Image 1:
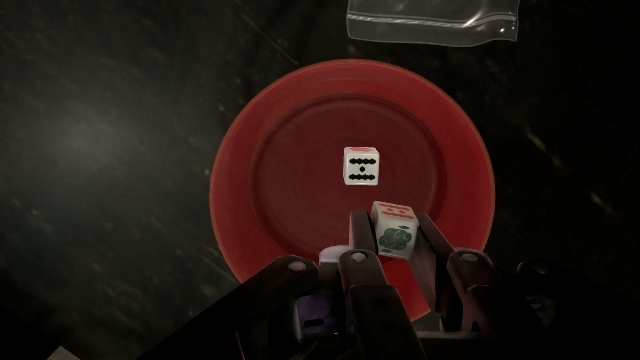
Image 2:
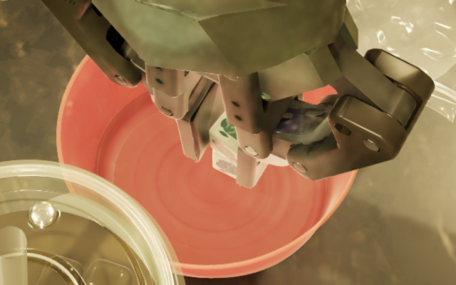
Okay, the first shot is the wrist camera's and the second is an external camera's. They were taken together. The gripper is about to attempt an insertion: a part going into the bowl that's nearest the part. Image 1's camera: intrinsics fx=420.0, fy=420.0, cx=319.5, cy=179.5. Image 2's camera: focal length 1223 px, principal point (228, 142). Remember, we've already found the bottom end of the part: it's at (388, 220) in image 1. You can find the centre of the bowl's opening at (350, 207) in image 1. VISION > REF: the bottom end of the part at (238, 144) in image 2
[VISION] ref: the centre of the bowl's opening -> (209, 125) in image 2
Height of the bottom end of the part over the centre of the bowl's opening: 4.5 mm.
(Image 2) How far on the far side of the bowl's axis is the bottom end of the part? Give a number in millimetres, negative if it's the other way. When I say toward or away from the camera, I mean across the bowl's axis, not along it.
-11.1

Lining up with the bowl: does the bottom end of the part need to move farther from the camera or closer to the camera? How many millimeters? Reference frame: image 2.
farther, 11.1 mm
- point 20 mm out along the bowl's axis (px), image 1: (353, 223)
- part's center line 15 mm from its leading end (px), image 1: (394, 237)
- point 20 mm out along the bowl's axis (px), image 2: (207, 98)
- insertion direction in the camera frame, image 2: [0.01, 0.49, 0.87]
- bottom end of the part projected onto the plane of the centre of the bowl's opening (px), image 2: (238, 149)
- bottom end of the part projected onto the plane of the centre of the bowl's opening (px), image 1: (386, 217)

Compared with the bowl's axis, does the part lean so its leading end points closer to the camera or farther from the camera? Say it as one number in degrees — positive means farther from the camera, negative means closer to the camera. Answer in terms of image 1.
-5

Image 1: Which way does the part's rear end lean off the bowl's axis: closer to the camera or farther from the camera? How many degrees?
farther, 5°
